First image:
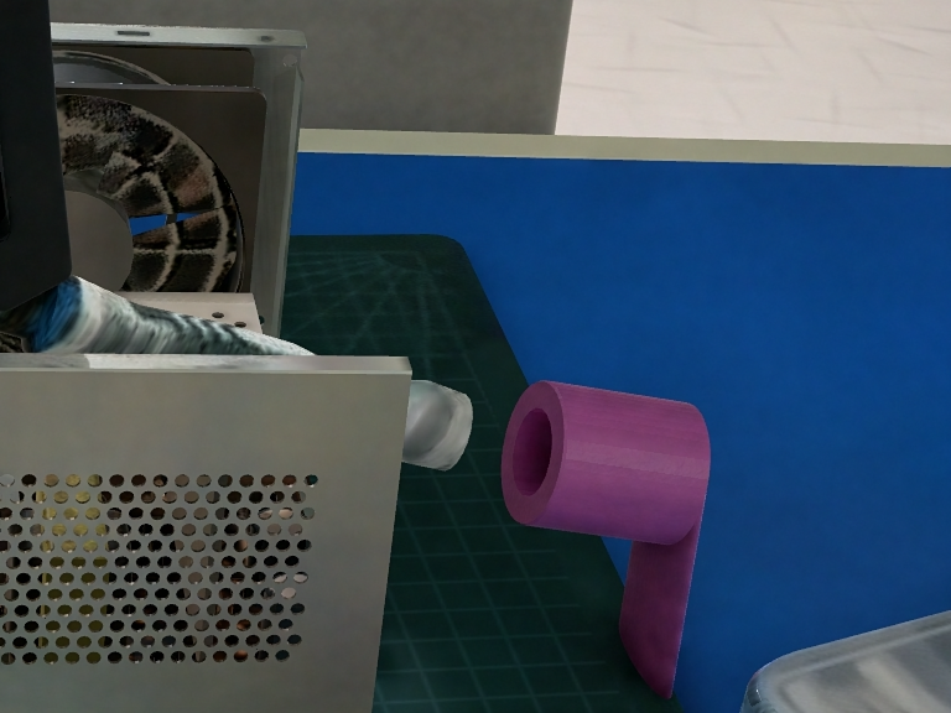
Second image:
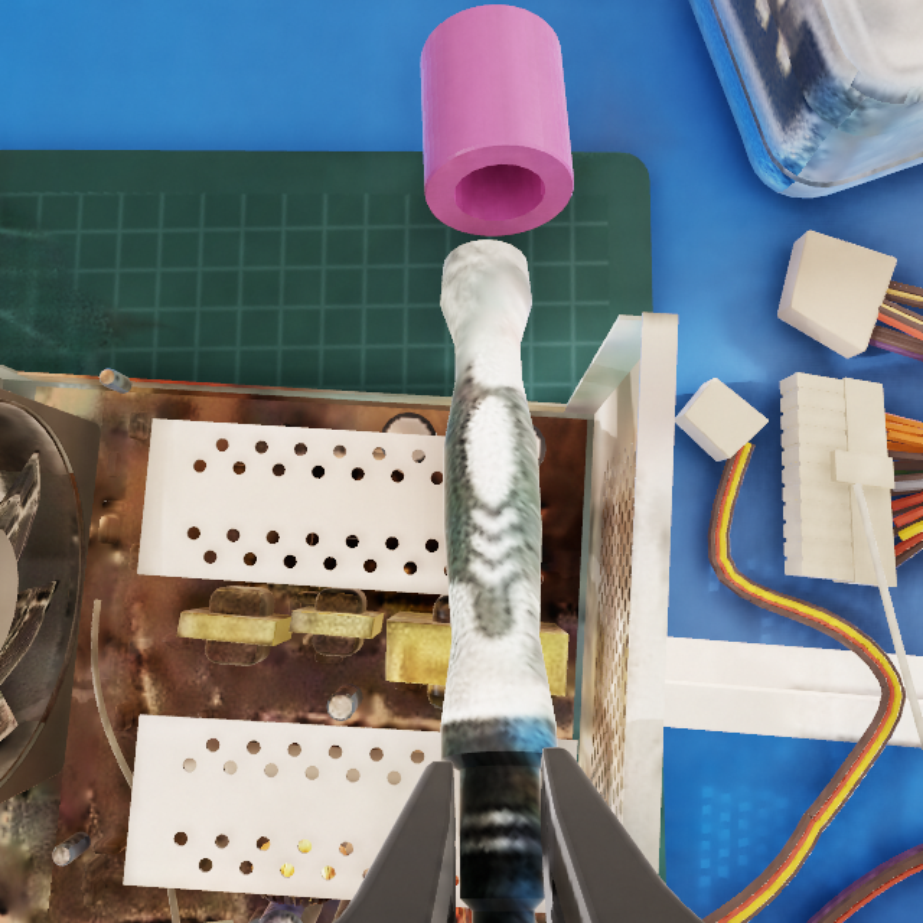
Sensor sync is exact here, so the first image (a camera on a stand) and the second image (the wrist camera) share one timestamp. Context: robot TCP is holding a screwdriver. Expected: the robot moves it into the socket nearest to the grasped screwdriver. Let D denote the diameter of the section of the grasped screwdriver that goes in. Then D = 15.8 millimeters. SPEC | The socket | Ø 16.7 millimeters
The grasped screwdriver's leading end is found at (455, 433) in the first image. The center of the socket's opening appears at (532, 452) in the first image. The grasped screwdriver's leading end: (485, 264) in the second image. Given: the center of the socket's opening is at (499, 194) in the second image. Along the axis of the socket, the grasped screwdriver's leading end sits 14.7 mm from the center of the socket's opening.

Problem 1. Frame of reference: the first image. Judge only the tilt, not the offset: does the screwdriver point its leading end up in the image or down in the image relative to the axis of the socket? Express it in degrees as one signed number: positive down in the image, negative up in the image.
7.0
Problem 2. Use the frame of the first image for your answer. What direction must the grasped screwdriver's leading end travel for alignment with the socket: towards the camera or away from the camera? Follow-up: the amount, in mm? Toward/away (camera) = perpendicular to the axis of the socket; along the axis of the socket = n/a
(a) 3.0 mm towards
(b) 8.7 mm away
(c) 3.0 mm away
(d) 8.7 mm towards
a
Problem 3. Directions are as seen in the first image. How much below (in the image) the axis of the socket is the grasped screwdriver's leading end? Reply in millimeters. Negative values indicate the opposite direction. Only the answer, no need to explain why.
-1.4
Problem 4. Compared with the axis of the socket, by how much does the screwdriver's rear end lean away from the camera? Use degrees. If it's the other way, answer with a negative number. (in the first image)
-1.7
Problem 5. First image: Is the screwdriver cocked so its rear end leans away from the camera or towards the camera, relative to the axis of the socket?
towards
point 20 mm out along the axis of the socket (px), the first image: (434, 437)
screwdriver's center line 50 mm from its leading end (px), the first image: (213, 363)
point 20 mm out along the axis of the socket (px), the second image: (505, 289)
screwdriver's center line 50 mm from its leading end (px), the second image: (491, 526)
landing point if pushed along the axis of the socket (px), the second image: (481, 195)
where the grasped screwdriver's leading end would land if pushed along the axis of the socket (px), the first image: (526, 443)
